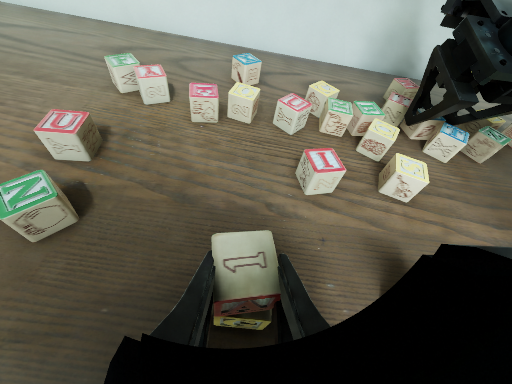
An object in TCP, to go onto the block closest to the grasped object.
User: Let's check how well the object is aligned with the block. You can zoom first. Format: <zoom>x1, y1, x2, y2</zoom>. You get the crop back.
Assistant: <zoom>150, 230, 300, 380</zoom>
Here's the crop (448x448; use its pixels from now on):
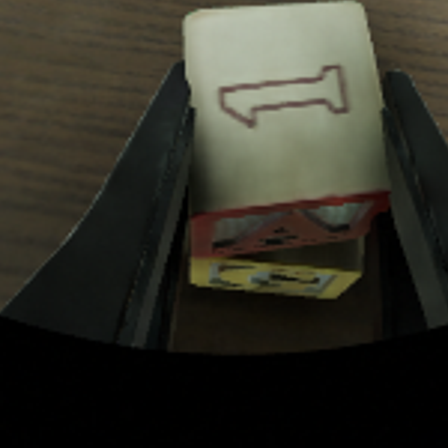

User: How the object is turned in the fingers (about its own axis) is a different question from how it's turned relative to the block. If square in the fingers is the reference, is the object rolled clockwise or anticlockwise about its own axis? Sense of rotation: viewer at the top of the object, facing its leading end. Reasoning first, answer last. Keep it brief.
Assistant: Across its leading end, its midline runs from (189, 166) to (346, 149)
Square in the fingers, that would run from (189, 153) to (348, 162)
So it's rolled about 9° anticlockwise
Answer: Anticlockwise

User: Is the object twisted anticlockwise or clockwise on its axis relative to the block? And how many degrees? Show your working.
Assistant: Across its leading end, its midline runs from (189, 166) to (346, 149)
Matched to the block, that would run from (190, 148) to (347, 166)
So it's rolled about 12° anticlockwise
Answer: Anticlockwise, 12°

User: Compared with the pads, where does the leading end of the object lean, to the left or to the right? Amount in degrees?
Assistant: Left, 3°

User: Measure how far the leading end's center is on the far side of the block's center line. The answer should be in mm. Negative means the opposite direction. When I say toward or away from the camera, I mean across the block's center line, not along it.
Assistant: 0.7

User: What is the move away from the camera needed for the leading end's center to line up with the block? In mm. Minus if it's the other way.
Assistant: -0.7

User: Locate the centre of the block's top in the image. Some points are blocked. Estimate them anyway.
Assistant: (286, 171)

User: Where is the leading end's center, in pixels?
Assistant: (269, 157)

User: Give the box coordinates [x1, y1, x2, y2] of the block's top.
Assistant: [191, 82, 365, 274]

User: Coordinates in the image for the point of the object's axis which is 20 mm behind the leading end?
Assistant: (281, 118)

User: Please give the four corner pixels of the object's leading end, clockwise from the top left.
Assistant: (187, 84), (334, 73), (361, 238), (192, 260)

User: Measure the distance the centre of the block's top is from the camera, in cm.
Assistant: 13.5 cm

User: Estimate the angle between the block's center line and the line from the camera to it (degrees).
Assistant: 17°

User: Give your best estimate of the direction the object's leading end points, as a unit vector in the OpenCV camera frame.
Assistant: [-0.15, 0.62, 0.77]

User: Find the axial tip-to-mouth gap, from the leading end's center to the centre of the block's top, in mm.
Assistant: 2.0 mm

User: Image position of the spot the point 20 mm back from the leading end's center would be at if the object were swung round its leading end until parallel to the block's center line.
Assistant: (281, 119)

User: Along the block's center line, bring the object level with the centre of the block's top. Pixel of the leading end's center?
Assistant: (269, 161)
